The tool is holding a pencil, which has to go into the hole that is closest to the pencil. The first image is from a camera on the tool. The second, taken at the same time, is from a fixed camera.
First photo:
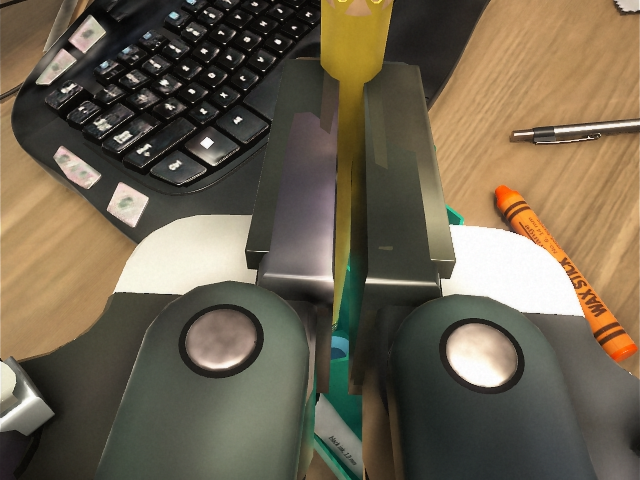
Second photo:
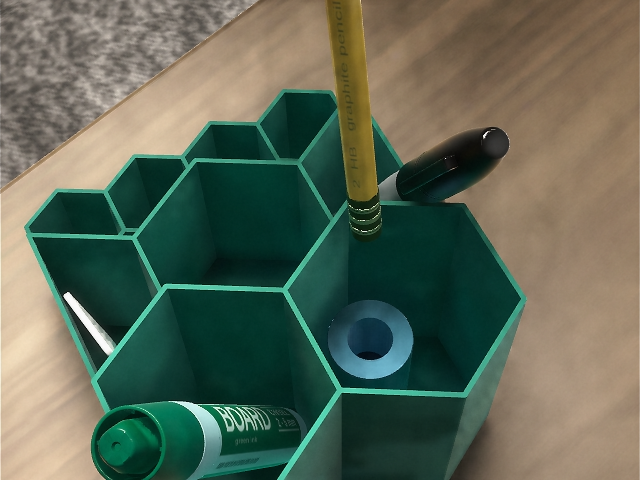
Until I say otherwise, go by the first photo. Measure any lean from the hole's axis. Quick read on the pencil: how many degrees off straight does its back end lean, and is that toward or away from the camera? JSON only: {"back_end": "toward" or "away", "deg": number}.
{"back_end": "toward", "deg": 14.1}
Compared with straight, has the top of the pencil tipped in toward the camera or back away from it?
It has tipped 14.1 degrees in toward the camera.
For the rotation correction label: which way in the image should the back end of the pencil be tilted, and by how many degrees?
Left, 4.2°
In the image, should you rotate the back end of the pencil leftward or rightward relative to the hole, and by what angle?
Leftward, 4.2°
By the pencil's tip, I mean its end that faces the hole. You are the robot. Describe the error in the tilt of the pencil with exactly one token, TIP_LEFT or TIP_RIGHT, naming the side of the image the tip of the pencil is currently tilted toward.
TIP_LEFT
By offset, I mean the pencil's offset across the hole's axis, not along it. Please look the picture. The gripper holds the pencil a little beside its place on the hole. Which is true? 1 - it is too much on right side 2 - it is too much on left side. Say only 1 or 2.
1
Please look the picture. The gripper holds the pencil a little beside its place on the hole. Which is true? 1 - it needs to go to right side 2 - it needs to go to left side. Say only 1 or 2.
2
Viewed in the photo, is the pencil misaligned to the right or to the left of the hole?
Right
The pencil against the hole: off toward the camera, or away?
toward the camera
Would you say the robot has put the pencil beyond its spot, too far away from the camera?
No
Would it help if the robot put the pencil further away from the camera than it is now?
Yes
